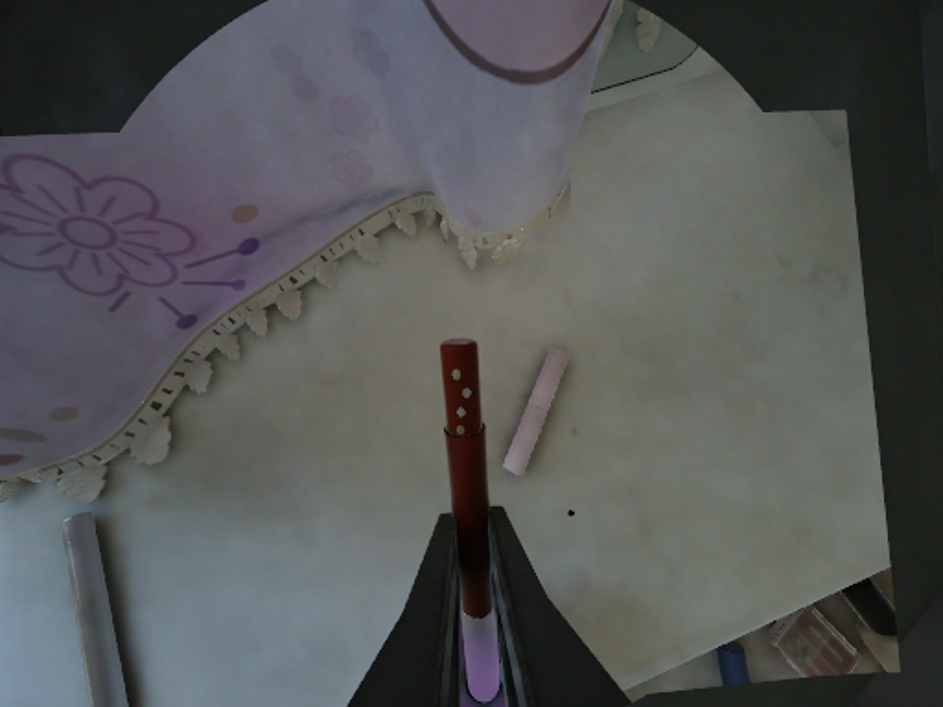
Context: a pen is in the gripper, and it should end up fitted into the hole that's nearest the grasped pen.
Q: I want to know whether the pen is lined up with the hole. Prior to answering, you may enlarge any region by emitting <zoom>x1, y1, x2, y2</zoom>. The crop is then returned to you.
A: <zoom>390, 517, 580, 707</zoom>
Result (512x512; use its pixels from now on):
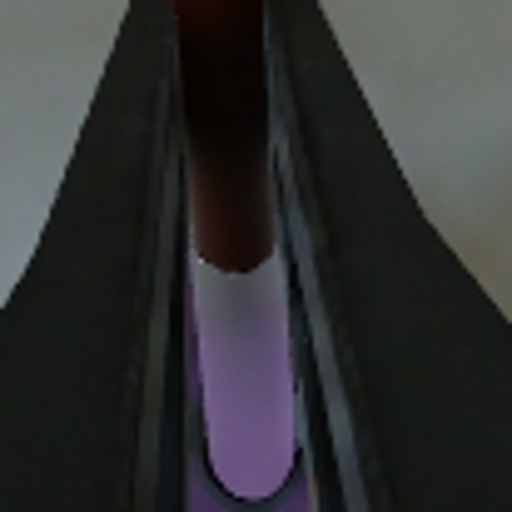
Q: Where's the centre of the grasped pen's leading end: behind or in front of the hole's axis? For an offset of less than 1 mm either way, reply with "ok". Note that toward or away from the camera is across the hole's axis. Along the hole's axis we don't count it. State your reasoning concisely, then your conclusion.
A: Leading end at [252, 444], hole at [250, 428]
Gap along the axis ≈ 3.4 mm
Pushed straight in, it lands at [253, 458]
Its miss has a component of 29.7 px toward the viewer
Scale that way ≈ 9.68 px/mm
Offset = 29.7 / 9.68 = 3.1 mm
Answer: In front
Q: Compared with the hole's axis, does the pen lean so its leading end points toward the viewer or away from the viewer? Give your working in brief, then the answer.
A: Leading end at [252, 444]
50 mm back along its center line: [231, 167]
If it were straight, that would be at [228, 203]
The difference has a component of 35.2 px away from the viewer
At about 9.06 px/mm, that's 35.2 / 9.06 = 3.9 mm
Its rear end leans asin(3.9 / 50) = 4° that way, so its leading end points toward the viewer
Answer: Toward
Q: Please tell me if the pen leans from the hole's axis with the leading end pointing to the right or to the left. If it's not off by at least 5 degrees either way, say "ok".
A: ok
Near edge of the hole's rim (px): [257, 503]
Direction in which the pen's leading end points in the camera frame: [0.06, 0.96, 0.28]
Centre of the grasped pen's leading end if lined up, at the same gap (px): [248, 414]
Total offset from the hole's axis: 3.1 mm
